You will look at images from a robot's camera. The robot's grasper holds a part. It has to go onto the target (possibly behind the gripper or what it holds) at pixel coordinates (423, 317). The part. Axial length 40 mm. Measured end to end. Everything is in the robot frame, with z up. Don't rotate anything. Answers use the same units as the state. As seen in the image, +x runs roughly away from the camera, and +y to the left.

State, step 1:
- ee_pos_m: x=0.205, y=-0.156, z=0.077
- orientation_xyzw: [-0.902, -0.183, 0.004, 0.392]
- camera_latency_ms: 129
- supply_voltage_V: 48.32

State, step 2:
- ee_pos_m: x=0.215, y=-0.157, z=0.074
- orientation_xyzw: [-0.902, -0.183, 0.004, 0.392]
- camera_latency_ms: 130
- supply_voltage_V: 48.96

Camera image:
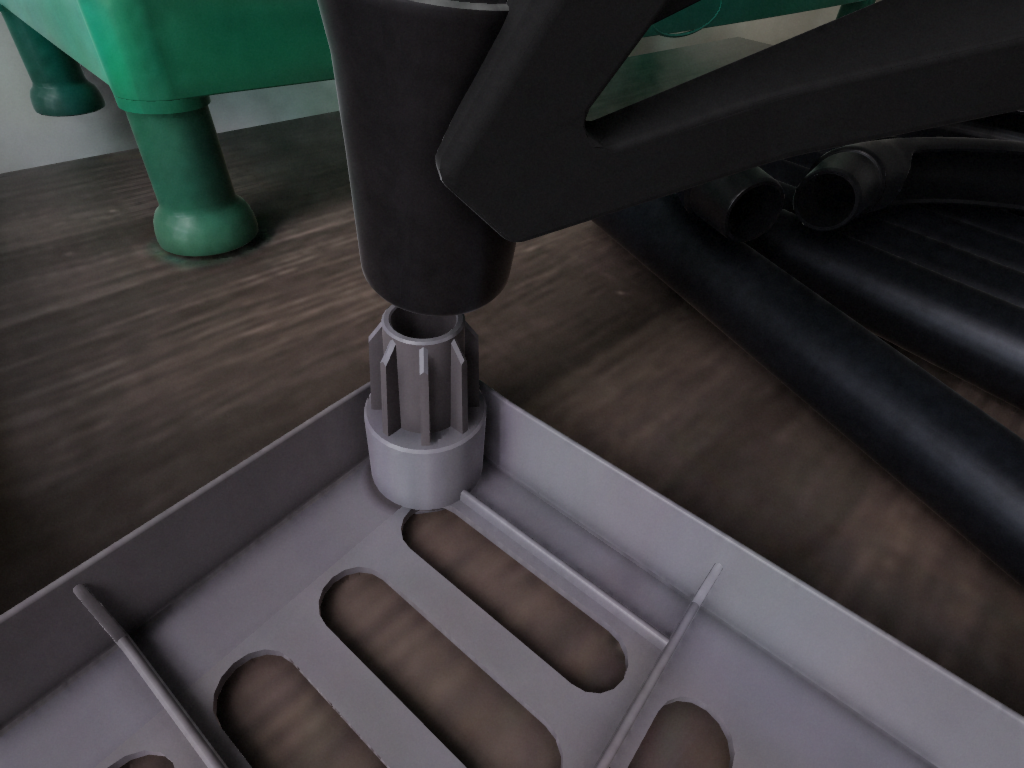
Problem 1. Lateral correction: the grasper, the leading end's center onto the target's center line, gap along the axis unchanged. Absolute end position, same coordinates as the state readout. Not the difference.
x=0.217, y=-0.154, z=0.074
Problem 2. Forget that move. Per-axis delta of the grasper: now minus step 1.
x=0.010, y=-0.001, z=-0.003
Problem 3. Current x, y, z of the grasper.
x=0.215, y=-0.157, z=0.074
